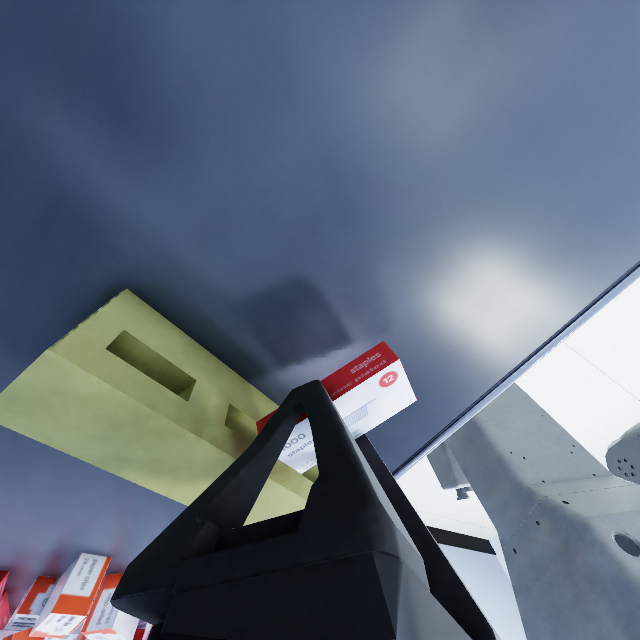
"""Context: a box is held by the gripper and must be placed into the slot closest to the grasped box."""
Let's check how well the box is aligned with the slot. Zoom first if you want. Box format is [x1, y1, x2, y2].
[190, 330, 450, 590]
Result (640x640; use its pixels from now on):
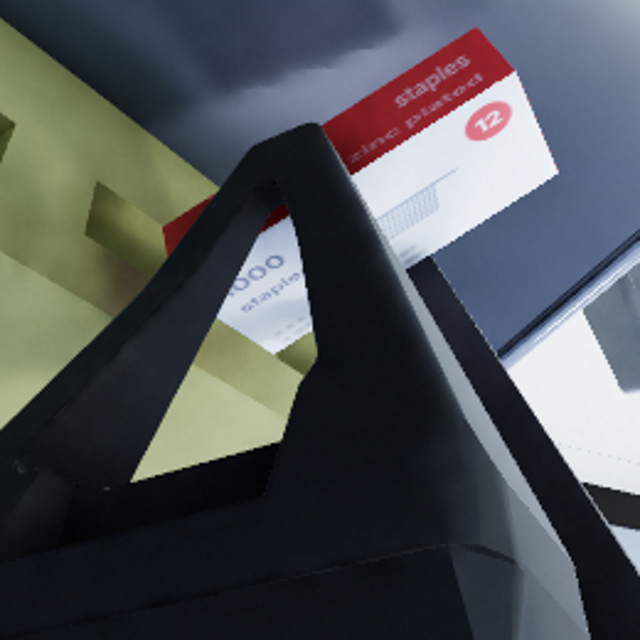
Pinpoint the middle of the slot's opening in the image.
(157, 251)
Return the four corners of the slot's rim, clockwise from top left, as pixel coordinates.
(96, 179), (217, 264), (216, 319), (84, 234)
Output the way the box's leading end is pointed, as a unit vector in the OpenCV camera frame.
[-0.84, 0.54, 0.00]
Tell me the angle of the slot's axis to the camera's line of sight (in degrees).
55 degrees
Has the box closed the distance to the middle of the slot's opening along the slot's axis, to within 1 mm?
No
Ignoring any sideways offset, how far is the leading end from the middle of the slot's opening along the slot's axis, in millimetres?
12.0 mm
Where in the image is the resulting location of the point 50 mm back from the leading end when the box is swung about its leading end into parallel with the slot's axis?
(439, 159)
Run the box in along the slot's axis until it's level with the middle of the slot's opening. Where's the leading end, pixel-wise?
(172, 323)
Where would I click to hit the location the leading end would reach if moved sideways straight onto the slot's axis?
(201, 222)
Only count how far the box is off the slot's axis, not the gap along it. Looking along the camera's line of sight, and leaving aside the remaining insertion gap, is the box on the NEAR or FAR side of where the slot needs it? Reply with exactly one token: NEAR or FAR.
NEAR
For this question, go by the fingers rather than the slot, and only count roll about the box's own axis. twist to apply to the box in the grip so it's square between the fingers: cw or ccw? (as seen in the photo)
cw
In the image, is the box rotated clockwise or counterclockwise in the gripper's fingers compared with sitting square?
counterclockwise
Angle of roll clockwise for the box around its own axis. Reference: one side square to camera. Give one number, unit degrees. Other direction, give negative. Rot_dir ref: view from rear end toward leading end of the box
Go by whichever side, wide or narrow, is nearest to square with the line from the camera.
33
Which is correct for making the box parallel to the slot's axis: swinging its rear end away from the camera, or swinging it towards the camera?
Towards
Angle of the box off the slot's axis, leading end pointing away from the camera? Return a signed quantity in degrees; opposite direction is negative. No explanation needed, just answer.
-13
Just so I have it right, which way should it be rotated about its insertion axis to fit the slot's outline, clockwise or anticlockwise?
Clockwise
